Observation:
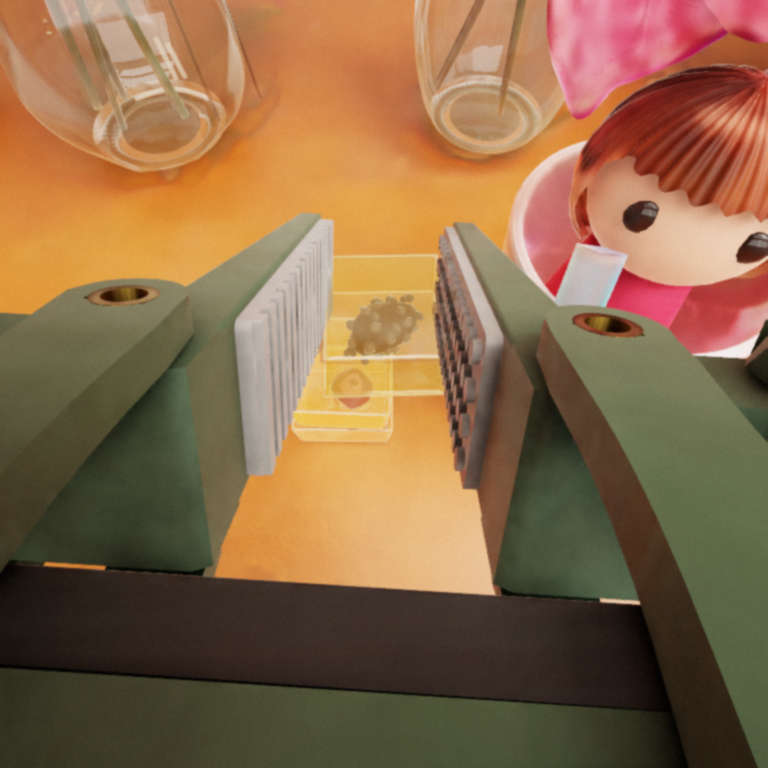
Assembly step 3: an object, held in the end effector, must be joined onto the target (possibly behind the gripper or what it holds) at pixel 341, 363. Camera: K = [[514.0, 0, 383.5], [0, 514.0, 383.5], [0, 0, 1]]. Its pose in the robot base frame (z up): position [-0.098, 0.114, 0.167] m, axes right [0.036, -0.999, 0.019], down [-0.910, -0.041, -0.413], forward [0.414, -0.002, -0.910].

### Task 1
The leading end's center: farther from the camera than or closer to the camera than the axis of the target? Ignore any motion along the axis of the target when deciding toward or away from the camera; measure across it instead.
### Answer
closer

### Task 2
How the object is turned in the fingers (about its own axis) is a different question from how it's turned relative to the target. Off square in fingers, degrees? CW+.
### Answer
-6°

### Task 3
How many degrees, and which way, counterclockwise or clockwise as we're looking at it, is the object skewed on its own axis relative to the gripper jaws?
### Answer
6 degrees counterclockwise

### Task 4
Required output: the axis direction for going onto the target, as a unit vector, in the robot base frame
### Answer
[0.00, 0.00, -1.00]

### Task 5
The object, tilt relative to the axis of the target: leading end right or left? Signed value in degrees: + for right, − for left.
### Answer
0

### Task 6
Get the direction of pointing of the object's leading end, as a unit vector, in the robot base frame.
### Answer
[-0.08, 0.00, -1.00]

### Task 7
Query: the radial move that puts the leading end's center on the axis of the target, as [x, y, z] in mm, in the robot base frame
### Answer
[4.0, 11.7, 0.0]

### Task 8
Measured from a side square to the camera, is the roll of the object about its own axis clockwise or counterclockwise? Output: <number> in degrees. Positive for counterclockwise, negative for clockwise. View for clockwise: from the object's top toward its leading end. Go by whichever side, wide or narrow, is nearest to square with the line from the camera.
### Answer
4

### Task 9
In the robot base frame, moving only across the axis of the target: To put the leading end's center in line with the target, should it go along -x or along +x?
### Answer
+x

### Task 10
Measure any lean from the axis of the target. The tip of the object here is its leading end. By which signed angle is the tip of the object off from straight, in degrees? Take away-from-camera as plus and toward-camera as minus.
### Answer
-4°

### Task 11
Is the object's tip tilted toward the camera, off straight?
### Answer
Yes.

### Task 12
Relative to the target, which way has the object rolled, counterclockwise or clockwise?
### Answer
counterclockwise

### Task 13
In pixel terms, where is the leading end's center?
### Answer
(382, 341)

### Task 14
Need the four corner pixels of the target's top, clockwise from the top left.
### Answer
(296, 314), (394, 318), (390, 416), (284, 412)

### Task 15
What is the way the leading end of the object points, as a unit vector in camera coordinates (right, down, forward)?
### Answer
[-0.02, 0.48, 0.88]

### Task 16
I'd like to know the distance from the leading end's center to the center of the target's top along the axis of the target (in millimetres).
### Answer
21.2

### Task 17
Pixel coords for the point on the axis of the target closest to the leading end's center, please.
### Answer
(337, 326)

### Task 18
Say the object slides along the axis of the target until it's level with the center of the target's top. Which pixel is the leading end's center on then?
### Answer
(381, 377)

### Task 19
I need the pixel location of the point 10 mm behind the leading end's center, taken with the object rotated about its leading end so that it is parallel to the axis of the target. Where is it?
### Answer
(383, 320)
